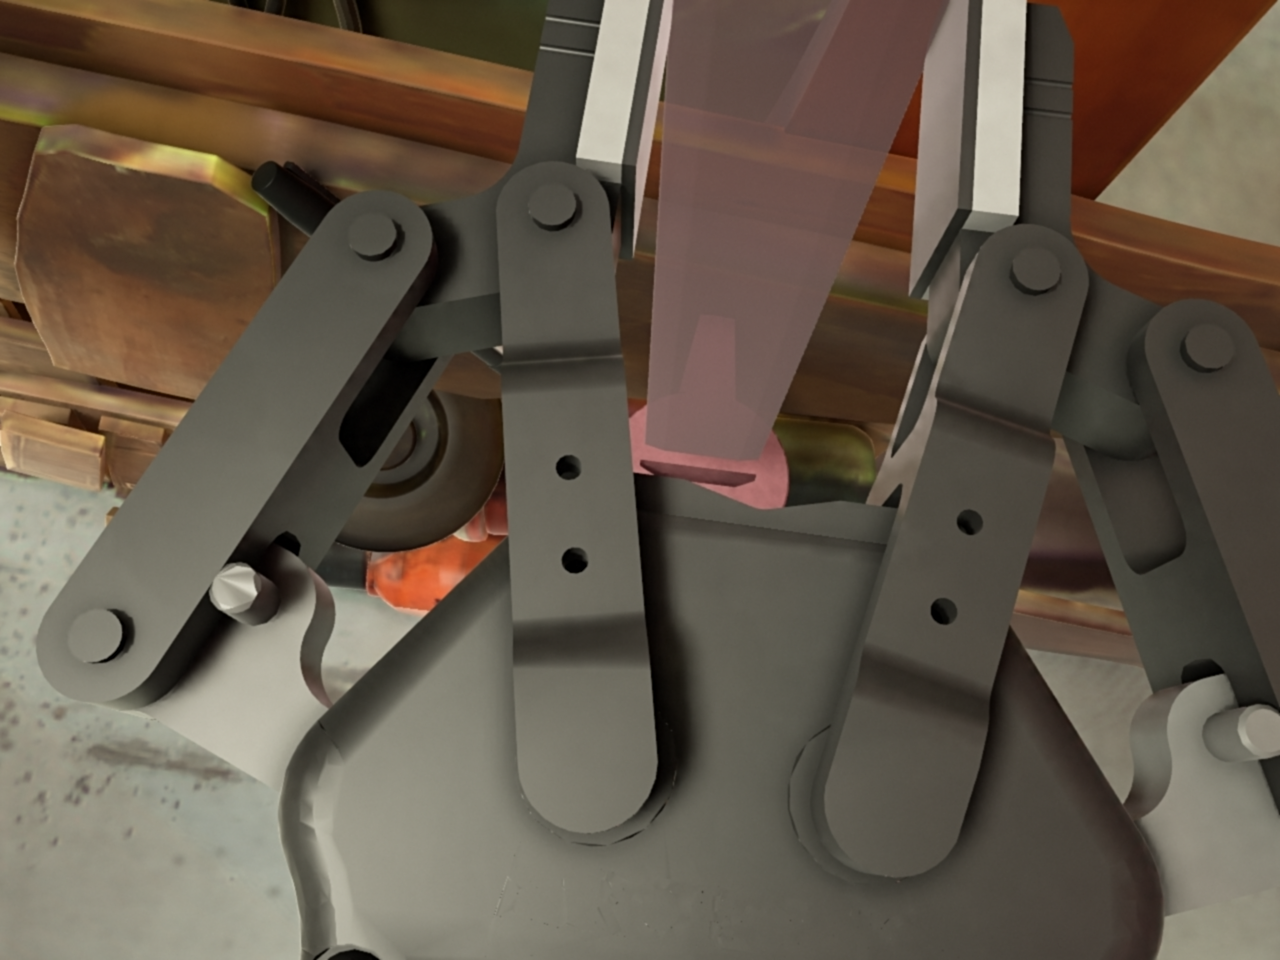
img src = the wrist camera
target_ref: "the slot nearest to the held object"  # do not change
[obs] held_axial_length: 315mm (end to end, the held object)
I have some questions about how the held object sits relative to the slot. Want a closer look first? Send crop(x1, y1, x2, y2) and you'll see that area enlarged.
crop(470, 190, 850, 570)
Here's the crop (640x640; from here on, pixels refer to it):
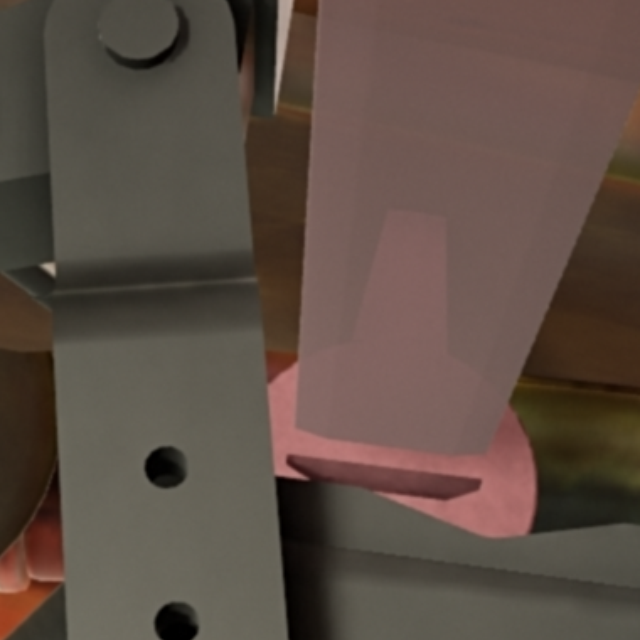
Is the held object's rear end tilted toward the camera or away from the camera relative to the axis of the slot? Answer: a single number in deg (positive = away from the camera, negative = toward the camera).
-5
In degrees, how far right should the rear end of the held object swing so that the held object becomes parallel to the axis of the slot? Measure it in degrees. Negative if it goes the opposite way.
-1
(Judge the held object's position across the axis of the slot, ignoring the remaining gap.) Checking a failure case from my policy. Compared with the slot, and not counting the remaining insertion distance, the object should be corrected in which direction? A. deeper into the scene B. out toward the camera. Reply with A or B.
A
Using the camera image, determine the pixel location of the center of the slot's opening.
x=383, y=479
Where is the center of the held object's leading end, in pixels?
x=390, y=442
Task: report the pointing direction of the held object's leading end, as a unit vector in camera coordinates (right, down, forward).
[-0.01, 0.24, 0.97]
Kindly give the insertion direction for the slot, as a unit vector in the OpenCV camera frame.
[-0.01, 0.33, 0.94]
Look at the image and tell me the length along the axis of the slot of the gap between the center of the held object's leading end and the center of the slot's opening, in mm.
29.7 mm
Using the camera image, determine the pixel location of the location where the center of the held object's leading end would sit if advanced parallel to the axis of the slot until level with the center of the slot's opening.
x=381, y=496
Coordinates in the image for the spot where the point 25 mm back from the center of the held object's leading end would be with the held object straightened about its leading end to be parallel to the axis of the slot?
x=398, y=389
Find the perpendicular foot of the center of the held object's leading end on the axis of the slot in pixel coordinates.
x=391, y=424
